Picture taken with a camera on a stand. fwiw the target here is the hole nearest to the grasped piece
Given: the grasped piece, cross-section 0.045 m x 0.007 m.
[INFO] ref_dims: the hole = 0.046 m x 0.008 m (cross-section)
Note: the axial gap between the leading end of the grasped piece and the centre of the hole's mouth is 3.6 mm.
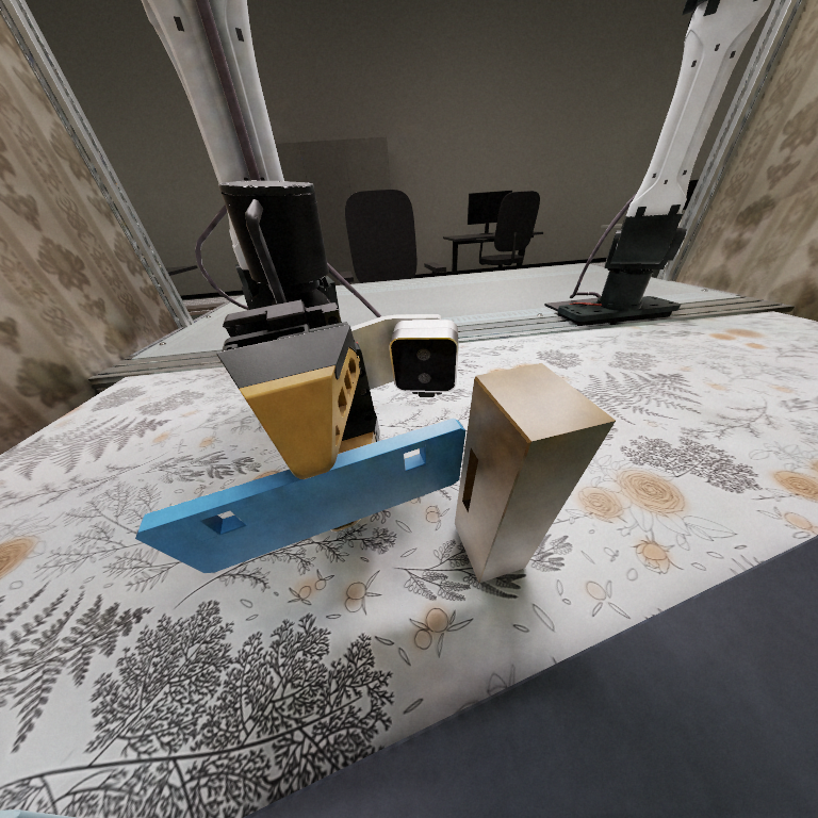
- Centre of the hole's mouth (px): (469, 483)
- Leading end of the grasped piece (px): (459, 452)
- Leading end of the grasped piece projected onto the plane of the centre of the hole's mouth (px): (466, 450)
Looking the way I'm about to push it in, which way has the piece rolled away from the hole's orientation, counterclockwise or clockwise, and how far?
Clockwise, 4°.
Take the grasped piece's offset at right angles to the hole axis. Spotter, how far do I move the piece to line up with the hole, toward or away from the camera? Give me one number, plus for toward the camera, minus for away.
-9.4 mm
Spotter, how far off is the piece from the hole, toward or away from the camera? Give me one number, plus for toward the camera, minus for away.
+9.4 mm
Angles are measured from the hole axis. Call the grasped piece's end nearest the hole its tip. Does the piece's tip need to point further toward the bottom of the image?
Yes
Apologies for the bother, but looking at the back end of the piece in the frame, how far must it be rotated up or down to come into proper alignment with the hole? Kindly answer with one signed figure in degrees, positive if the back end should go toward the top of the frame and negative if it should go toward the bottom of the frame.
+5°
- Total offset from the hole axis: 18.1 mm
